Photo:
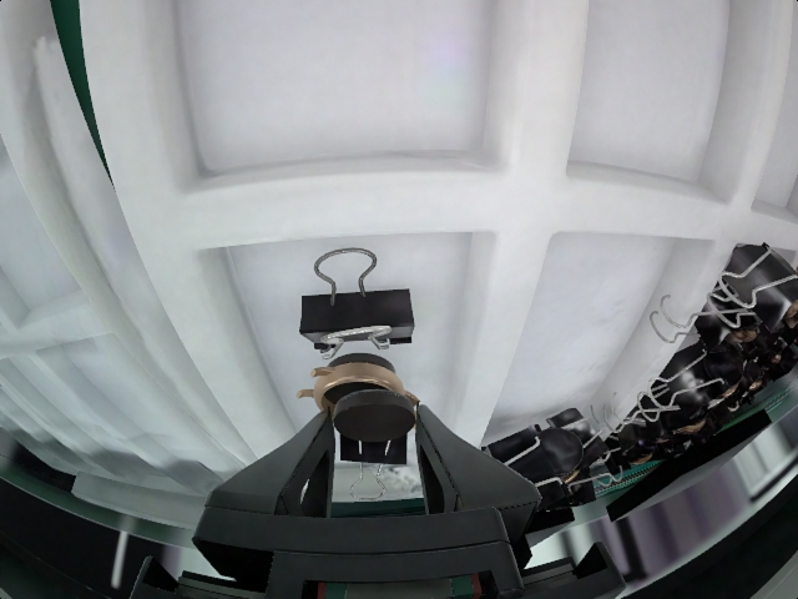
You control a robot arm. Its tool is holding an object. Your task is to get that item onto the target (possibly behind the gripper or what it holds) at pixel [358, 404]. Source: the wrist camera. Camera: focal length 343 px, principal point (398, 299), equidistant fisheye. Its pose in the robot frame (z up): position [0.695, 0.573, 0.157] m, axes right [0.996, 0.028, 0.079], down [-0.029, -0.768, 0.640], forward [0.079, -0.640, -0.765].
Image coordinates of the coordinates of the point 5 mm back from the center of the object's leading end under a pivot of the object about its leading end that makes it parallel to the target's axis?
(374, 420)
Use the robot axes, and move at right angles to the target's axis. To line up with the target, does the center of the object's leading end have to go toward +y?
No
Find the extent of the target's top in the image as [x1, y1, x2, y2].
[315, 378, 401, 425]
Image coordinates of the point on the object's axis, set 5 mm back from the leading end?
(374, 420)
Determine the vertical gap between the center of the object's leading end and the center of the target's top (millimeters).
6.9 mm
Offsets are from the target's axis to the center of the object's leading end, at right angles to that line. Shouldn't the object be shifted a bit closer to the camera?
No
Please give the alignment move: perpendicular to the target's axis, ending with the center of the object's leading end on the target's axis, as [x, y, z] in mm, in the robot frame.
[-6.8, -4.9, 0.0]
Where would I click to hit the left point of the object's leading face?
(334, 411)
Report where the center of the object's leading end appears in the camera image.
(374, 410)
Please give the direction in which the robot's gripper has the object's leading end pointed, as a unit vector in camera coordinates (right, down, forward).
[-0.07, -0.65, 0.76]
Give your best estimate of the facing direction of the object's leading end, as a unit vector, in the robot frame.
[0.00, 0.01, -1.00]
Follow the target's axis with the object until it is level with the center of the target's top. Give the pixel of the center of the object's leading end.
(373, 397)
